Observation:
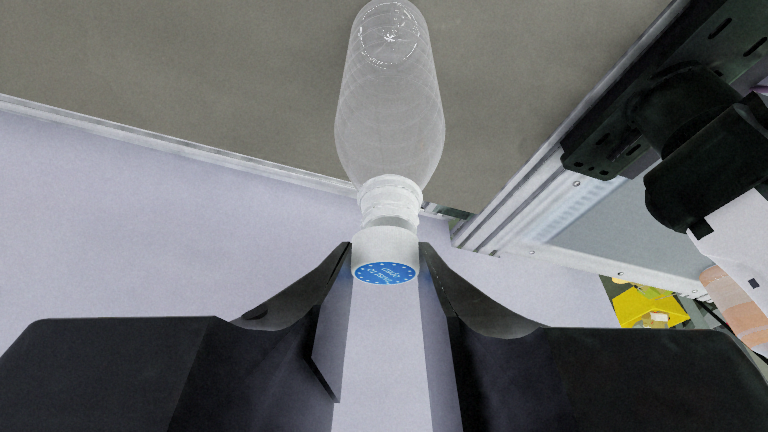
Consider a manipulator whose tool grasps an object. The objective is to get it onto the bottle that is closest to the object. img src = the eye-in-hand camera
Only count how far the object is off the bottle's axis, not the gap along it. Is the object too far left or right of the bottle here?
left
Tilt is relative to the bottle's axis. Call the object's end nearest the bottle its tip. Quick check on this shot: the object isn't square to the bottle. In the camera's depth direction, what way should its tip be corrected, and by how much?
Away from the camera, 8°
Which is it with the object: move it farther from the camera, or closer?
Move it closer to the camera, 2.7 mm.
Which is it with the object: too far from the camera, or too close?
Too far from the camera, 2.7 mm.
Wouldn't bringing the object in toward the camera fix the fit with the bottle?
Yes
